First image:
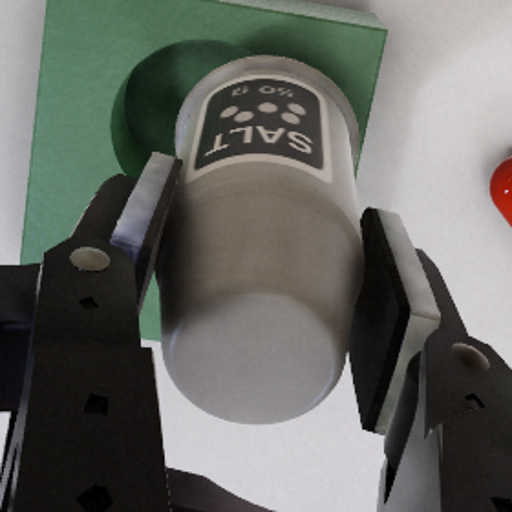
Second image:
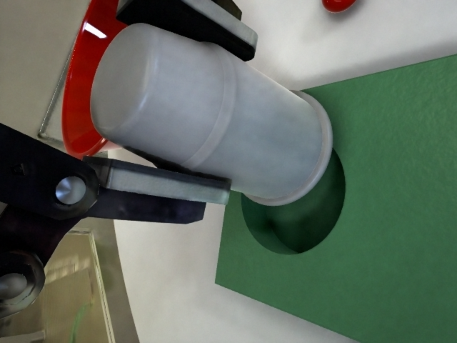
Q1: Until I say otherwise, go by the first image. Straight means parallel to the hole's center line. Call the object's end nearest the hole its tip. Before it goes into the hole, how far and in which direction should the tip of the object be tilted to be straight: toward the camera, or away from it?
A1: 6° away from the camera
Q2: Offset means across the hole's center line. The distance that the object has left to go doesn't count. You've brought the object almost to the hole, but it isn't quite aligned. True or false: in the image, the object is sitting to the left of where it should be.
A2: False
